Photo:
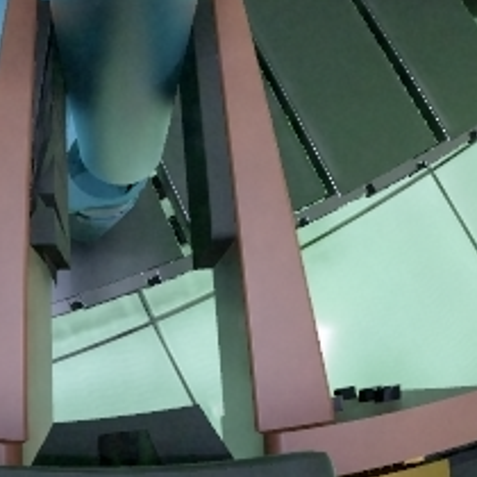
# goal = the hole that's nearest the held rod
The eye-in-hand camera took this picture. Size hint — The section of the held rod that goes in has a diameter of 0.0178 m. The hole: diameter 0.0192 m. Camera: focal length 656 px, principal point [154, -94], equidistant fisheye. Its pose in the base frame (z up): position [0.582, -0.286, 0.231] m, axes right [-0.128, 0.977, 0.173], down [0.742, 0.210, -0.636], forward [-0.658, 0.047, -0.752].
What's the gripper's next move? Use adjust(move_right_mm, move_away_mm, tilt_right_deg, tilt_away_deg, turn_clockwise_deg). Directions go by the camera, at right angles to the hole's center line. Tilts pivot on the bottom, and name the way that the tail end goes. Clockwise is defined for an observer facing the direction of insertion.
adjust(-2.2, 5.4, 7, 2, 0)
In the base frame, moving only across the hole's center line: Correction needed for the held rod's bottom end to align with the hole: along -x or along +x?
-x
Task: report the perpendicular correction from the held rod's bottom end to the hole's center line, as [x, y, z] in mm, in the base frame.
[-5.7, -1.2, 0.0]
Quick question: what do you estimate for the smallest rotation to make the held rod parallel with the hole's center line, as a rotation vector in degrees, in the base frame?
[-7, 0, 0]
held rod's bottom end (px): [121, 147]
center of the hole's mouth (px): [105, 162]
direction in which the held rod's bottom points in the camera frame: [-0.05, 0.65, 0.76]
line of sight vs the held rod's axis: 20°
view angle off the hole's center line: 19°
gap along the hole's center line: 28.8 mm
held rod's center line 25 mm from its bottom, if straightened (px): [139, 103]
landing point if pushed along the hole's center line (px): [106, 183]
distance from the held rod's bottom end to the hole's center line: 5.8 mm
